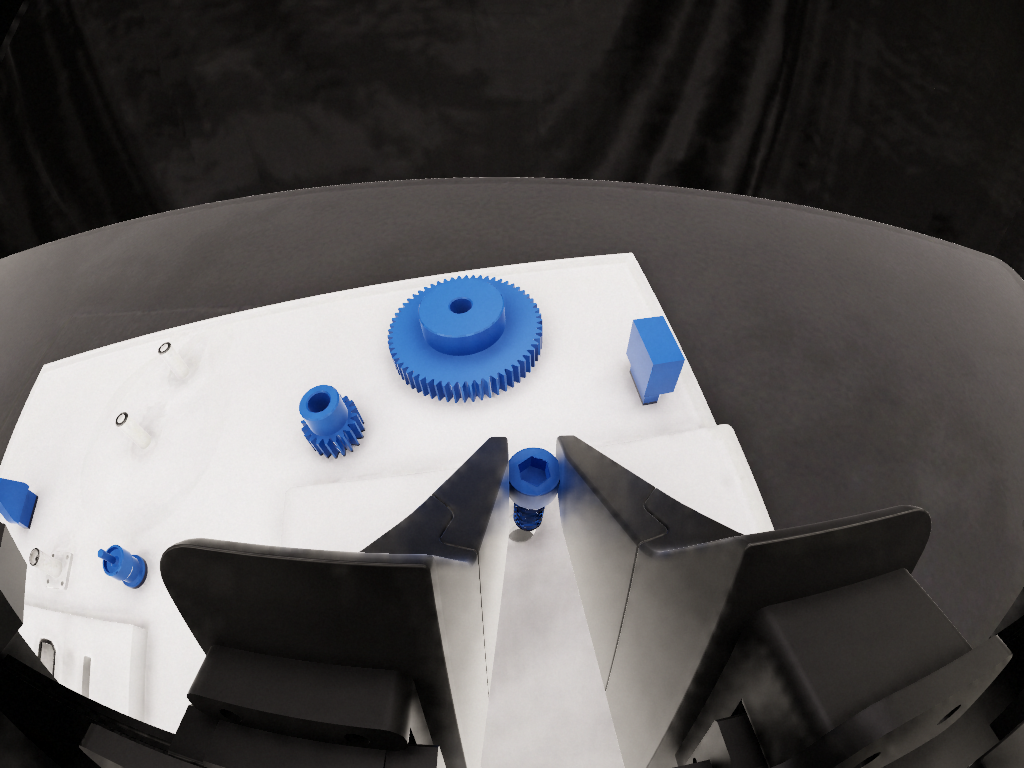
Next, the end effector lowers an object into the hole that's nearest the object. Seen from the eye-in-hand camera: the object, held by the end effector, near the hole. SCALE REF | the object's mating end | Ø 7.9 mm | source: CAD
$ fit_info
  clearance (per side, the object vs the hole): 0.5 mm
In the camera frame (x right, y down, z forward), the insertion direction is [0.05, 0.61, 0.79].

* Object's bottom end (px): (527, 517)
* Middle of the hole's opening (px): (519, 527)
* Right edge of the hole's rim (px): (535, 525)
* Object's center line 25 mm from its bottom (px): (533, 476)
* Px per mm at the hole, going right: 3.5
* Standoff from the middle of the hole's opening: 7.3 mm
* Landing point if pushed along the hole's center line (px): (528, 526)
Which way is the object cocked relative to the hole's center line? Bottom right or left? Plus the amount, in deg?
Left, 4 degrees
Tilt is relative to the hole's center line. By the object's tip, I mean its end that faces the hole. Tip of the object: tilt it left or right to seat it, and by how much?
Right by 4°
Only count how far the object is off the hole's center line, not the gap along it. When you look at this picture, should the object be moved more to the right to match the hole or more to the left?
left
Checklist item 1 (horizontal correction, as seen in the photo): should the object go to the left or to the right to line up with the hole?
Left
